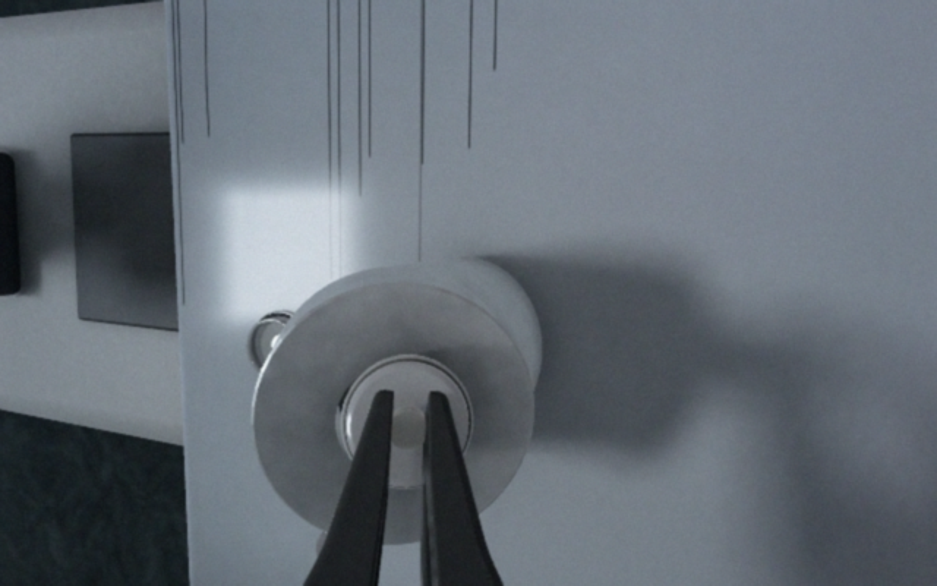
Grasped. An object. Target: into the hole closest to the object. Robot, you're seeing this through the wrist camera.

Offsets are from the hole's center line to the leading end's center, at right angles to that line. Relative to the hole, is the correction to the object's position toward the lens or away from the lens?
Away from the lens

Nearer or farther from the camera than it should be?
nearer

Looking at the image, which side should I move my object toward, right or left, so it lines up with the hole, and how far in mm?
Left, 2 mm

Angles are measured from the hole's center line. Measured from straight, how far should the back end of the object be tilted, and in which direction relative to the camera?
16°, away from the camera
